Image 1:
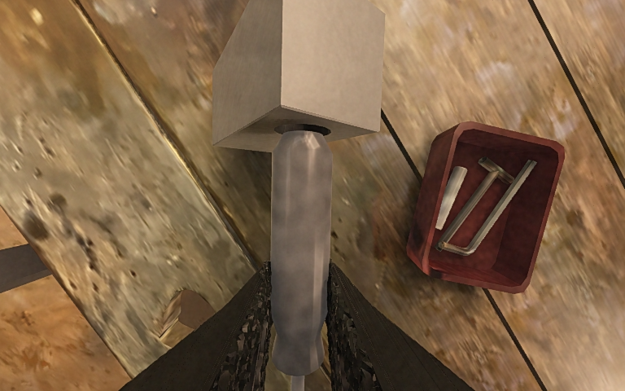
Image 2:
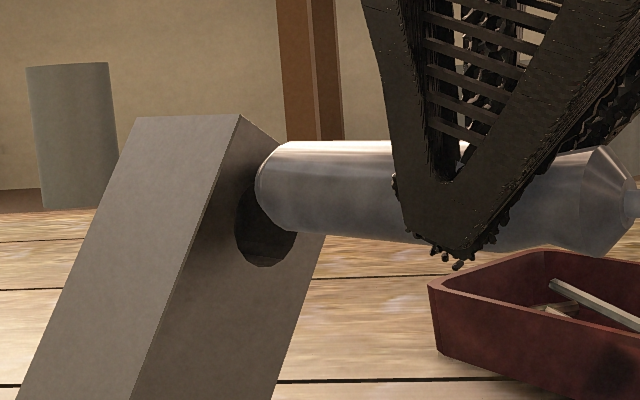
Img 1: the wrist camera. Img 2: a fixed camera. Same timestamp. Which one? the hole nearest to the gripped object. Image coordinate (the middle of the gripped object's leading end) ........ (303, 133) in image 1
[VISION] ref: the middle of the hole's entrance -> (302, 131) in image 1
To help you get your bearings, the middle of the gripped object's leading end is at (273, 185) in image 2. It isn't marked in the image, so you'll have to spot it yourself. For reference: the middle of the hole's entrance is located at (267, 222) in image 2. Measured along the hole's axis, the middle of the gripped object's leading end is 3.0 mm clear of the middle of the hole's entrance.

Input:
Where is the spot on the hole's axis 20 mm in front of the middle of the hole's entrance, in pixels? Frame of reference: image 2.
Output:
(321, 228)

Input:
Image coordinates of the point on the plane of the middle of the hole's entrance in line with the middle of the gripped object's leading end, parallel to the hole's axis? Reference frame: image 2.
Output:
(265, 184)

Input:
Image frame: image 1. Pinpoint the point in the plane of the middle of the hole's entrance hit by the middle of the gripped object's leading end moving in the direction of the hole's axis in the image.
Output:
(303, 125)

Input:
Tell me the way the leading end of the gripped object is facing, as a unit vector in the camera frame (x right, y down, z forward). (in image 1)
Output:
[0.02, -1.00, -0.06]

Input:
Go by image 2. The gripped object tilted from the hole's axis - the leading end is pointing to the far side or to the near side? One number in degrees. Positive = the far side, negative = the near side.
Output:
-0.2

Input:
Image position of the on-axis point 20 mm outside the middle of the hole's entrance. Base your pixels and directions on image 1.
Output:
(301, 177)

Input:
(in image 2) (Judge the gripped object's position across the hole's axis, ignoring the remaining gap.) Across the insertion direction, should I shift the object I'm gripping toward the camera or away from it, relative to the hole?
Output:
I should shift it away from the camera.

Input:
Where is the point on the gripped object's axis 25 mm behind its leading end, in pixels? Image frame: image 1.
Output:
(301, 196)

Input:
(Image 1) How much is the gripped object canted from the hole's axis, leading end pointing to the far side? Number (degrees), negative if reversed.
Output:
0.4

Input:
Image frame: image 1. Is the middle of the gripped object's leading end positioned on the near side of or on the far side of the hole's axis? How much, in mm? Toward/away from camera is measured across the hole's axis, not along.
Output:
10.5 mm to the near side

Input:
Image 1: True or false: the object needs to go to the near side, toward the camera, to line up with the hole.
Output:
False
